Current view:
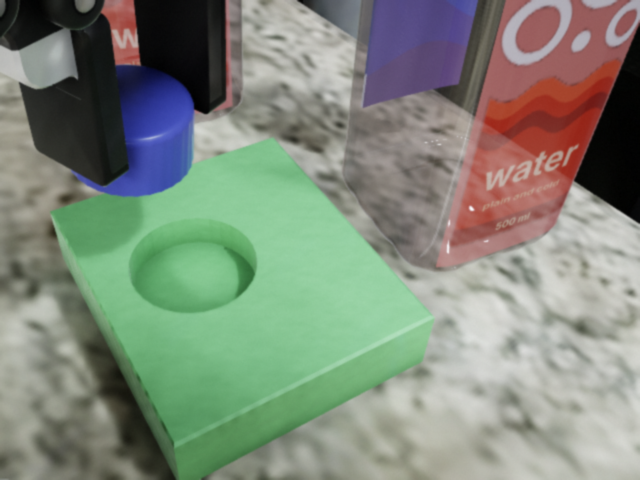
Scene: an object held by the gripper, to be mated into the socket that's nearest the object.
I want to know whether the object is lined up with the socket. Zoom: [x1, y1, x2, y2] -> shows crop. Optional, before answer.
[20, 60, 400, 440]
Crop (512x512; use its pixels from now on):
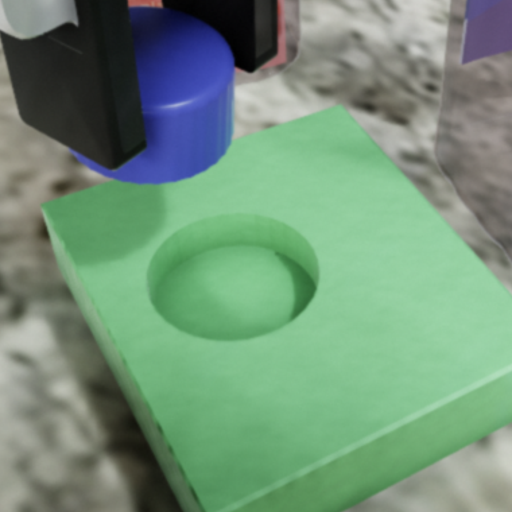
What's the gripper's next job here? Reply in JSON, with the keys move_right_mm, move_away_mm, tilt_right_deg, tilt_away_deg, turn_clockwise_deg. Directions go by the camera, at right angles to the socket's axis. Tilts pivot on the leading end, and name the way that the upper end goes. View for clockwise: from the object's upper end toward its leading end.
{"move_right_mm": 12.2, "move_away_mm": -11.9, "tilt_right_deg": -6, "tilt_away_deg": 3, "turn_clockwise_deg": 0}
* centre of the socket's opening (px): (233, 273)
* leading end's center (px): (149, 125)
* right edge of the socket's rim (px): (318, 261)
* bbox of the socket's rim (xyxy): [146, 213, 319, 340]
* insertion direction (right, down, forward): [-0.06, 0.69, 0.72]
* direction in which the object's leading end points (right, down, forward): [-0.17, 0.66, 0.73]
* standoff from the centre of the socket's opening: 31 mm
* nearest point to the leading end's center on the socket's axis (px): (222, 159)
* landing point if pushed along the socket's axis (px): (168, 239)
